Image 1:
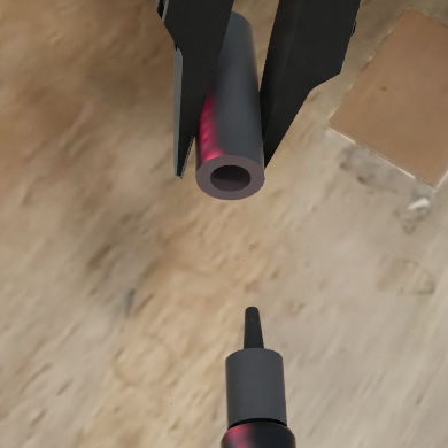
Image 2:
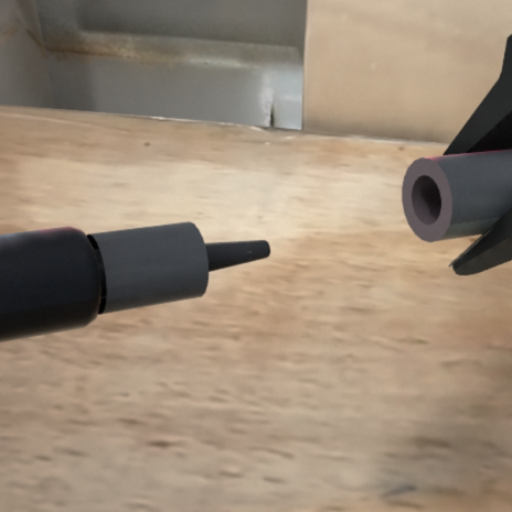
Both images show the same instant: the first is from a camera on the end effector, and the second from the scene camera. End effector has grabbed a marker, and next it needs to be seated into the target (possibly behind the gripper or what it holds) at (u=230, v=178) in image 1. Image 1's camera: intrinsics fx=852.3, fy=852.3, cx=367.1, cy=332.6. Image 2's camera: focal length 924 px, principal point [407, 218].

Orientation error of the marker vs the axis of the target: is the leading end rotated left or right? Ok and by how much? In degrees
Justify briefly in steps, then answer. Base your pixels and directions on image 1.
Leading end at [251, 309]
20 mm back along its center line: [255, 395]
If it were straight, that would be at [256, 395]
The difference has a component of 0.7 px left
At about 5.1 px/mm, that's 0.7 / 5.1 = 0.1 mm
Its back end leans asin(0.1 / 20) = 0° that way
Final answer: 0°
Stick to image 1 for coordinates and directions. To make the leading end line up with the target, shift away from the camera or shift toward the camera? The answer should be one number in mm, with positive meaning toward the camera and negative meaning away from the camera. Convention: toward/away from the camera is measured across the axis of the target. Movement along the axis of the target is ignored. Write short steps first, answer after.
Image 1: leading end at [251, 309], target at [230, 178]
Image 2: leading end at [267, 248], target at [426, 200]
Let g be the gap along the axis, d the offset away from image 1's camera, and s the offset to the right in image 1
s ≈ 3.1 mm
In image 1 it looks 27.0 mm out along the axis: 0.76 g + 0.65 d - 0.01 s = 27.0
In image 2 it looks 4.6 mm across the axis (down is positive): 0.81 d + 0.59 s = 4.6
Solving: g = 32.6 mm, d = 3.4 mm
Final answer: 3.4
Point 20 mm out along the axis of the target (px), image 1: [233, 251]
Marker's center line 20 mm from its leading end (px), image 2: [144, 266]
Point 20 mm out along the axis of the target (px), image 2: [330, 212]
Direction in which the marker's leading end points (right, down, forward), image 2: [0.82, -0.12, 0.56]
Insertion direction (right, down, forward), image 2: [0.82, -0.11, 0.57]
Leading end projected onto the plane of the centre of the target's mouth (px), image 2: [431, 225]
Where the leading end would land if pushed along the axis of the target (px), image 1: [245, 187]
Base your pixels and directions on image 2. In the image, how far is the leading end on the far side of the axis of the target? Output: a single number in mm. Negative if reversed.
-0.5
